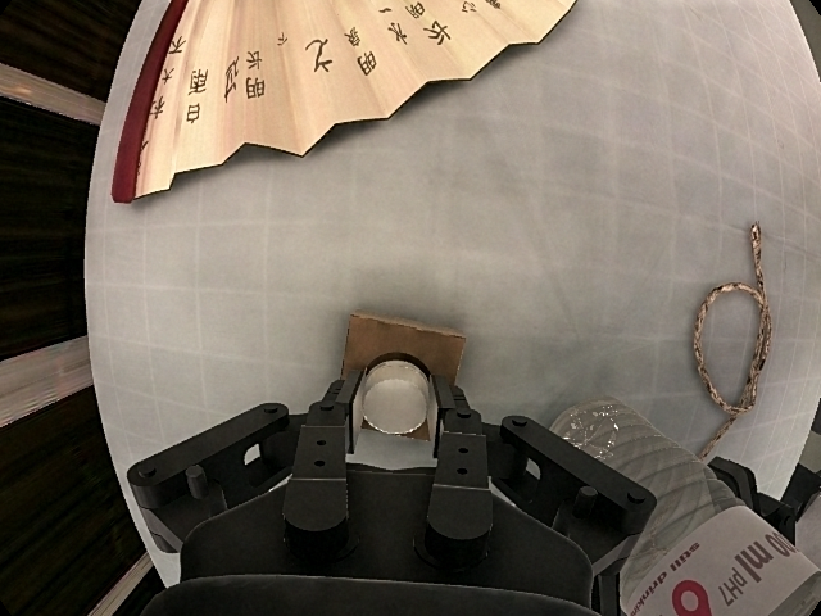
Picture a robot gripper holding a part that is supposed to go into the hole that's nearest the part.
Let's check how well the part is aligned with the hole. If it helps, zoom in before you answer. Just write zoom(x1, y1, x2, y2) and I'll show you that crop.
zoom(310, 320, 440, 450)
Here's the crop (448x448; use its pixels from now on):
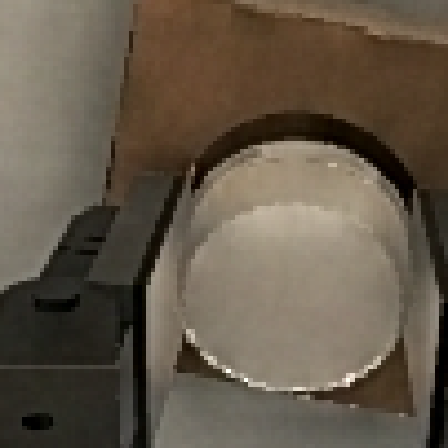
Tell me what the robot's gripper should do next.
Tilt the part's back end 2 deg left, pivoting on its leading end. Move the part 1.6 mm to the near side. Then push it straight in.
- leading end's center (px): (298, 246)
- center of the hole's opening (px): (301, 229)
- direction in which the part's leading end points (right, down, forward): [-0.01, -0.15, 0.99]
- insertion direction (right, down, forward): [0.03, -0.14, 0.99]
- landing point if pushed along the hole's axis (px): (299, 240)
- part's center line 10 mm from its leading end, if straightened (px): (293, 275)
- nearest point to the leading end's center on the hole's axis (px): (300, 236)
